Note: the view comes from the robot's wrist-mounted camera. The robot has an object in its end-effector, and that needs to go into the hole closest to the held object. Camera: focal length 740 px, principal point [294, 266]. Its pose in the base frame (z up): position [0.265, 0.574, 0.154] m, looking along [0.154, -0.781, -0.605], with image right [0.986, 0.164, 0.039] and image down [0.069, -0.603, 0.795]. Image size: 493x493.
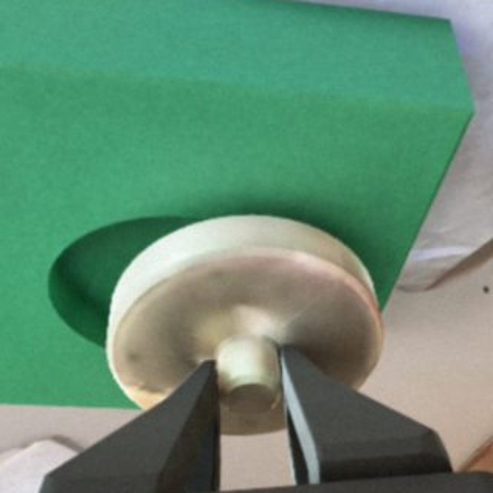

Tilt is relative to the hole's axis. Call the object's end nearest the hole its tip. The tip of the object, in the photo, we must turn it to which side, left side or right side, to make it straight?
right

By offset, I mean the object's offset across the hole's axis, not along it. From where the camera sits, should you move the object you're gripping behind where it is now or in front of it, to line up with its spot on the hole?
Behind

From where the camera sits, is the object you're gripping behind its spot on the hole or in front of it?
In front

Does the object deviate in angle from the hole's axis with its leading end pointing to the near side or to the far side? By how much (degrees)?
11 degrees to the far side

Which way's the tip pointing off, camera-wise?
Away from the camera.

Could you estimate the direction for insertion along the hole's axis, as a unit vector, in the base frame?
[0.00, 0.00, -1.00]

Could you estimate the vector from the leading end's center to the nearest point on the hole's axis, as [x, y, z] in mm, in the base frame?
[-17.2, -8.9, 0.0]

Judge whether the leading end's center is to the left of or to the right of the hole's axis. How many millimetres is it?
17.7 mm right

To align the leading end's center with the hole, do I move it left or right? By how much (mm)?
17.7 mm left

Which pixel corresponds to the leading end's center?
[245, 316]

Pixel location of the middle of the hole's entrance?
[179, 300]

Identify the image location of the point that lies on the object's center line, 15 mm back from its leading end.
[248, 359]

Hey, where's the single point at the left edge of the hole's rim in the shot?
[48, 296]

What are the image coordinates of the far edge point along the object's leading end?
[239, 399]

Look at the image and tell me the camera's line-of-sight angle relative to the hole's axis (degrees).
55

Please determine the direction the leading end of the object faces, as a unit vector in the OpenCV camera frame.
[-0.10, -0.66, 0.74]

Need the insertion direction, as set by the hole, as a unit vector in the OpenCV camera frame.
[-0.04, -0.80, 0.61]

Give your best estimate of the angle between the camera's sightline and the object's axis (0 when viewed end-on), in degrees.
45

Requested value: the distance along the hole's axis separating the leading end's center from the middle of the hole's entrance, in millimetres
10.1

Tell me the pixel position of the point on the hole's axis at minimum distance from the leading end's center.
[177, 331]

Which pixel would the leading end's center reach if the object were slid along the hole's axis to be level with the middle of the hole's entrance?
[245, 285]
